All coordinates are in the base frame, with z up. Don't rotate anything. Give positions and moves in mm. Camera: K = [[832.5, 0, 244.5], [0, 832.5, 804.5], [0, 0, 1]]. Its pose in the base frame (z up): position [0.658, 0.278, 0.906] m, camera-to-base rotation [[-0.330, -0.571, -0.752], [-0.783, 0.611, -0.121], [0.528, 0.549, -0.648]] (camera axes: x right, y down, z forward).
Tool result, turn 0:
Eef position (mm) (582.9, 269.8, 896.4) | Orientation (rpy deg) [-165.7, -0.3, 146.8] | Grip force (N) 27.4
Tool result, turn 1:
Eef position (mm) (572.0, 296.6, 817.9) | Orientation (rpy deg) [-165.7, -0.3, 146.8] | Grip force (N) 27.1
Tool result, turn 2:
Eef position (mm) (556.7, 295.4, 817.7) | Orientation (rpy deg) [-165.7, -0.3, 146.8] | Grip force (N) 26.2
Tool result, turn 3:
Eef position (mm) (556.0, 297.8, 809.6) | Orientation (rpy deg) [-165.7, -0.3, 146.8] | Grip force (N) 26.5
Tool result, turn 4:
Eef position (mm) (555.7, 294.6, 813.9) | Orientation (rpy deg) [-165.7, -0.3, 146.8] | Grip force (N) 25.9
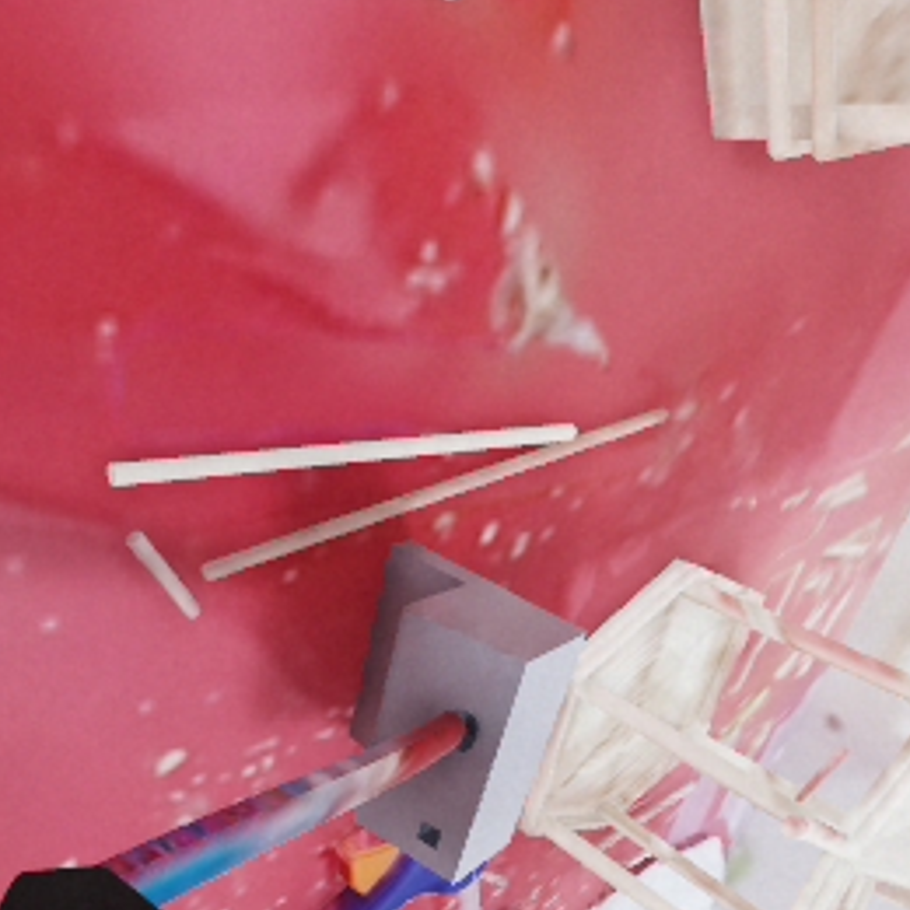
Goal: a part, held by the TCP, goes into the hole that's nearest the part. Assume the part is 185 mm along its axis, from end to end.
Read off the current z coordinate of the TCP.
813.9
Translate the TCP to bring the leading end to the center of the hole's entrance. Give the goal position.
(556.2, 293.3, 816.6)
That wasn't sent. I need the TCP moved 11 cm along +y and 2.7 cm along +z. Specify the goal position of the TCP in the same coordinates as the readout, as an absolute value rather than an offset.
(555.7, 404.6, 840.9)
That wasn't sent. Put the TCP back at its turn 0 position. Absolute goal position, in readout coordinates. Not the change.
(582.9, 269.8, 896.4)
